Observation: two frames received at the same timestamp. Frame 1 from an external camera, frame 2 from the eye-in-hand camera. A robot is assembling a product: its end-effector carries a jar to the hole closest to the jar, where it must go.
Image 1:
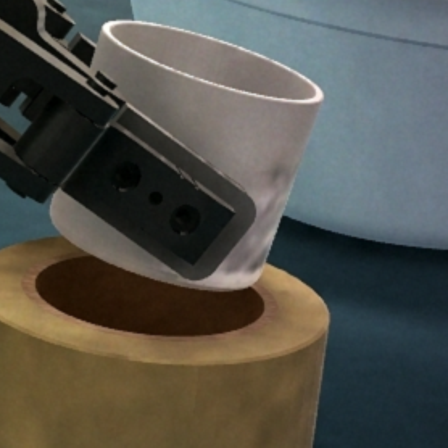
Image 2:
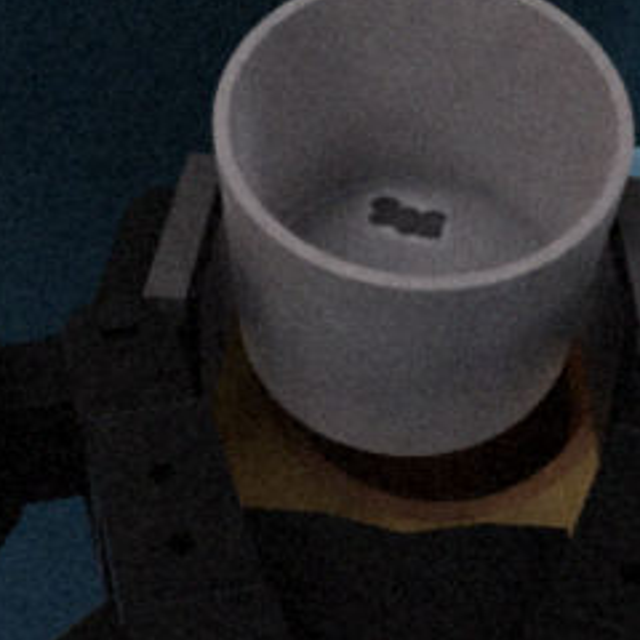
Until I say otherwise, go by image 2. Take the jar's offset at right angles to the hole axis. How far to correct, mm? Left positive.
-5.4 mm
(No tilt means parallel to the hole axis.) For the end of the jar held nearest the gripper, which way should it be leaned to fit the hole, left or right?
right
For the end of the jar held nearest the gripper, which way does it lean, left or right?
left
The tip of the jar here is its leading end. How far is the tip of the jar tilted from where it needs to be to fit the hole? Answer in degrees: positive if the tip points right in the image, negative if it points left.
+2.6°
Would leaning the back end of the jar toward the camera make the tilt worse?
No
